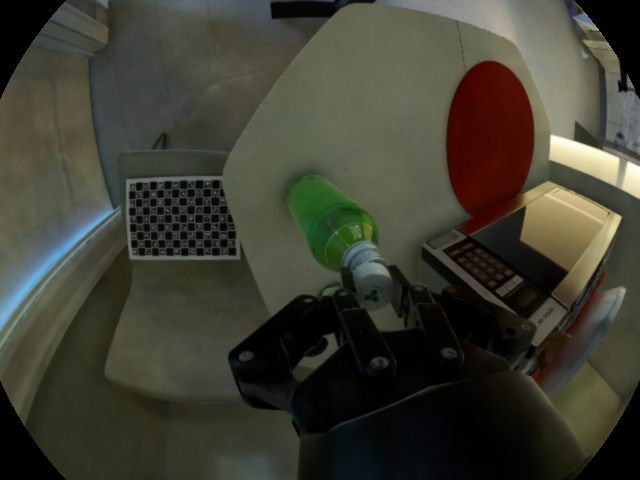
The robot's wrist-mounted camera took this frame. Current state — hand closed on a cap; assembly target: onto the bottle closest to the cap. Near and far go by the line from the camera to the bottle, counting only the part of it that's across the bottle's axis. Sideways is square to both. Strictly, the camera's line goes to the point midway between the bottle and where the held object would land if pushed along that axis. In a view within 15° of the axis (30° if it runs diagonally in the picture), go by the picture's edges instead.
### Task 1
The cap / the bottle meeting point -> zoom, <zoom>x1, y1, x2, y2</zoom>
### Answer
<zoom>320, 240, 420, 340</zoom>
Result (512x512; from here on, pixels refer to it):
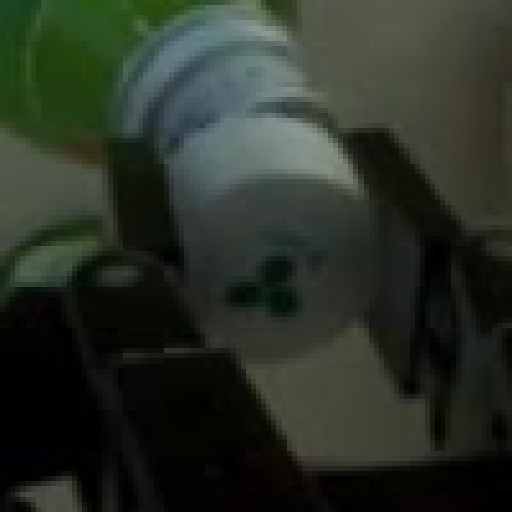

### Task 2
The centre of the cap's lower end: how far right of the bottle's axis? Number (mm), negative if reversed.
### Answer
-5

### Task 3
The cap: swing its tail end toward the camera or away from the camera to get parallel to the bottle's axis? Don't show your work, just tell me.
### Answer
Away

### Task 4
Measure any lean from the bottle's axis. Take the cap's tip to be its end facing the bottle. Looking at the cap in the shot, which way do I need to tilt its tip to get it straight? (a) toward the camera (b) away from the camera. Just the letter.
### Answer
a

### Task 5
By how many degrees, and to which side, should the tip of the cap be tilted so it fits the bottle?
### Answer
9° to the left

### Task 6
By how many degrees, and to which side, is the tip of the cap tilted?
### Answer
9° to the right
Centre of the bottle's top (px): (269, 173)
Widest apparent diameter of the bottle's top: 176 px
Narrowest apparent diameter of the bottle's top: 123 px
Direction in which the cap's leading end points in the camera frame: [0.02, -0.34, 0.94]
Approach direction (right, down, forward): [-0.27, -0.44, 0.85]
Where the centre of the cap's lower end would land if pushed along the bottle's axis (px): (237, 189)
